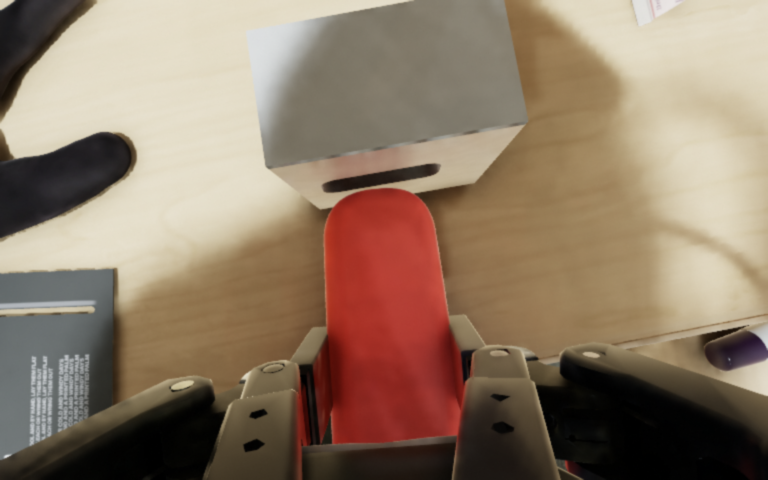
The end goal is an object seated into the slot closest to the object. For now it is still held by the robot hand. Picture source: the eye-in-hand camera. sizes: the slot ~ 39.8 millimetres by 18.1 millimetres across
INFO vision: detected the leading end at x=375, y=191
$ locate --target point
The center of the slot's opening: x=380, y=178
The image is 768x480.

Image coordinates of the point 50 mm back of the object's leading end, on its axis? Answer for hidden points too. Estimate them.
x=389, y=342
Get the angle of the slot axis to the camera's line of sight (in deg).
77 deg
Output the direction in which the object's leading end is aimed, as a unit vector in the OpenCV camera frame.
[-0.10, -0.99, 0.08]
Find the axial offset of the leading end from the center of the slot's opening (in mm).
3.5 mm
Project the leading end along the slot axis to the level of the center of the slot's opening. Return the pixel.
x=373, y=181
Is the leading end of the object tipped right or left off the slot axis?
right
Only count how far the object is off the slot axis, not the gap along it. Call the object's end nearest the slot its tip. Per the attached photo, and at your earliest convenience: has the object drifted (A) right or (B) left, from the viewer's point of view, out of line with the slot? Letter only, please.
B
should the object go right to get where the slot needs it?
yes
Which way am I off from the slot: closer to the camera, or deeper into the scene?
Deeper into the scene.
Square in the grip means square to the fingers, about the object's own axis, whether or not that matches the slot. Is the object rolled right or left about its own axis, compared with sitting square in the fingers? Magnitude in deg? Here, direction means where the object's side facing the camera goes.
left, 1 deg
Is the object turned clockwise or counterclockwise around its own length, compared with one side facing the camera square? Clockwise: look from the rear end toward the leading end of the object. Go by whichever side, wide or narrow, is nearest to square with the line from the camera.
counterclockwise
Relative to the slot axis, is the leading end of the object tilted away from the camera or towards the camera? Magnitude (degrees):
0 deg
